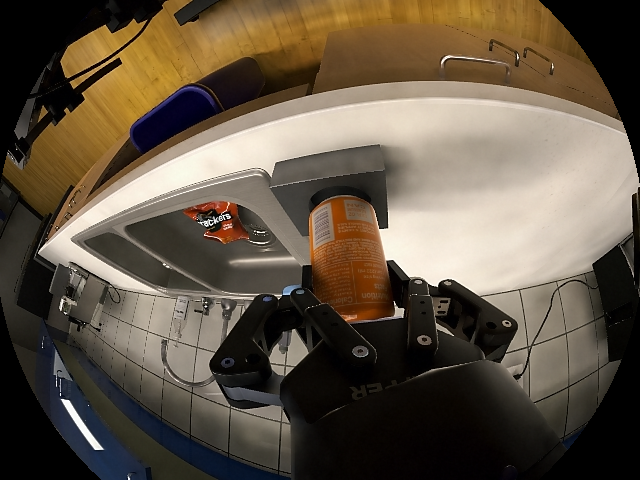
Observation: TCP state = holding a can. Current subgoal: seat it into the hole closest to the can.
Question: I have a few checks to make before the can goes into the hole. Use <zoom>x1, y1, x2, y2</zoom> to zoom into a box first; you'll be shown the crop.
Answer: <zoom>240, 120, 430, 310</zoom>
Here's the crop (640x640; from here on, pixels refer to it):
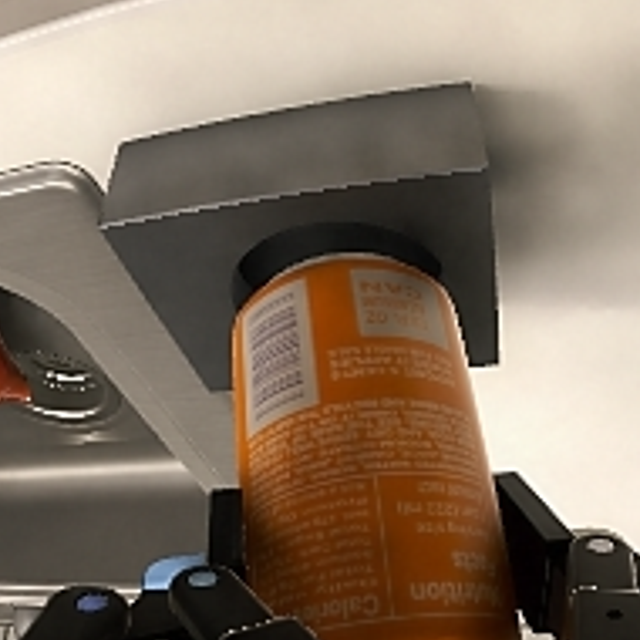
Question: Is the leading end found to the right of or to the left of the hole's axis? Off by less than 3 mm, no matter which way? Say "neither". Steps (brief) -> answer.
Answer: Leading end at (341, 311), hole at (339, 296)
Gap along the axis ≈ 5.4 mm
Pushed straight in, it lands at (341, 295)
Its miss has a component of 2.1 px right
Scale that way ≈ 3.71 px/mm
Offset = 2.1 / 3.71 = 0.6 mm
So: neither
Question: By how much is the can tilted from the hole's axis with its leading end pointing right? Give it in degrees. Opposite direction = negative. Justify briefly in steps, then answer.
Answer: Leading end at (341, 311)
50 mm back along its center line: (364, 484)
If it were straight, that would be at (339, 486)
The difference has a component of 24.9 px right
At about 4.31 px/mm, that's 24.9 / 4.31 = 5.8 mm
Its back end leans asin(5.8 / 50) = 7° that way, so its leading end points left
So: -7
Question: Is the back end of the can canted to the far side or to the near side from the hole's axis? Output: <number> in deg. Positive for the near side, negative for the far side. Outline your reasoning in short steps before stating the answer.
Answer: Leading end at (341, 311)
50 mm back along its center line: (364, 484)
If it were straight, that would be at (339, 486)
The difference has a component of 0.9 px to the near side
At about 1.72 px/mm, that's 0.9 / 1.72 = 0.5 mm
Its back end leans asin(0.5 / 50) = 1° that way, so its leading end points to the far side
So: 1
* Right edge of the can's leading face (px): (432, 304)
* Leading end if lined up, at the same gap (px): (339, 312)
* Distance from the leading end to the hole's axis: 0.7 mm
